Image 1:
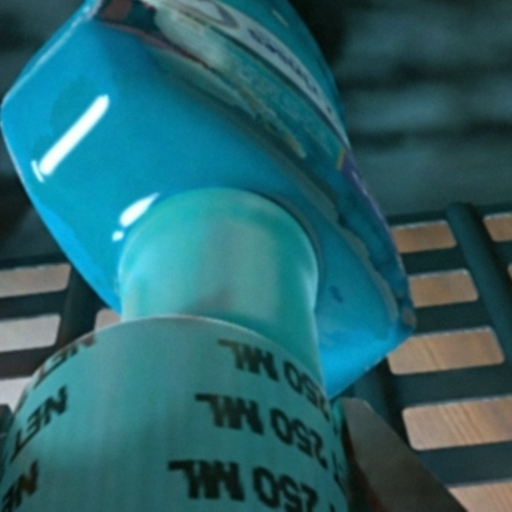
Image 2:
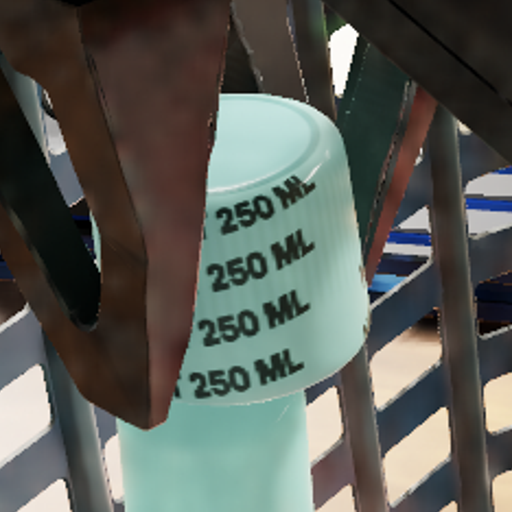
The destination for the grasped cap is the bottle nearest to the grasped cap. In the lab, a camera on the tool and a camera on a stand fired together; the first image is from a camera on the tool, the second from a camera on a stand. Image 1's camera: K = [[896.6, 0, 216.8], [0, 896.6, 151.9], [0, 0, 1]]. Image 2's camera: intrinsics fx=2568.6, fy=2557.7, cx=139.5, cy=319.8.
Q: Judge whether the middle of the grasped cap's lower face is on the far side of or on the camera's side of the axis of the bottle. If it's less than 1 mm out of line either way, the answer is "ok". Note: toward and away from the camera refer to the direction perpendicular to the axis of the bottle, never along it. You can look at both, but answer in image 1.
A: camera's side

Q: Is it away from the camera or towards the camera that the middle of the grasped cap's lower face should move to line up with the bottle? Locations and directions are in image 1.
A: away

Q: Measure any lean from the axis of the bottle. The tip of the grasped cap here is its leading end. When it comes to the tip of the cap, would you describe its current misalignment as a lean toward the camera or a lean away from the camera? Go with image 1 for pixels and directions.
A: Toward

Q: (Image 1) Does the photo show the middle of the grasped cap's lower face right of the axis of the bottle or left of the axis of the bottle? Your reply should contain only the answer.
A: left

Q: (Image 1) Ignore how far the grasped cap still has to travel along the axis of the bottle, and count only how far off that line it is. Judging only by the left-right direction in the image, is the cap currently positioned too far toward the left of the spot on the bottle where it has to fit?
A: Yes
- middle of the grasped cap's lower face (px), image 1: (174, 437)
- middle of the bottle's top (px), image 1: (217, 415)
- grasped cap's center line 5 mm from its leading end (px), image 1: (173, 474)
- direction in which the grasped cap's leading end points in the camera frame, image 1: [-0.02, -0.45, 0.89]
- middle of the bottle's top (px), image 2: (208, 387)
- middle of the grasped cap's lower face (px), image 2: (240, 340)
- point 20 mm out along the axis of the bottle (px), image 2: (197, 255)
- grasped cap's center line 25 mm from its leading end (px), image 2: (216, 168)
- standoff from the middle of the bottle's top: 6 mm
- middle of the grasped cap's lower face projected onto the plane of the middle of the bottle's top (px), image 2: (243, 377)
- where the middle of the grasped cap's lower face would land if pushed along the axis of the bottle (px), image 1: (176, 402)

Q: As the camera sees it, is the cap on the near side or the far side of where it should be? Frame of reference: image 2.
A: the far side

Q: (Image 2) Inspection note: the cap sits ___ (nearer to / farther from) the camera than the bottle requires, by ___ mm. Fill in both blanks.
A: Farther from, 2 mm

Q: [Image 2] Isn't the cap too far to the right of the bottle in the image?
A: Yes

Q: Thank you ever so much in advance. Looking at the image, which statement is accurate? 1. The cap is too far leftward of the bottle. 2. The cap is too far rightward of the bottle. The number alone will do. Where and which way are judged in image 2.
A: 2
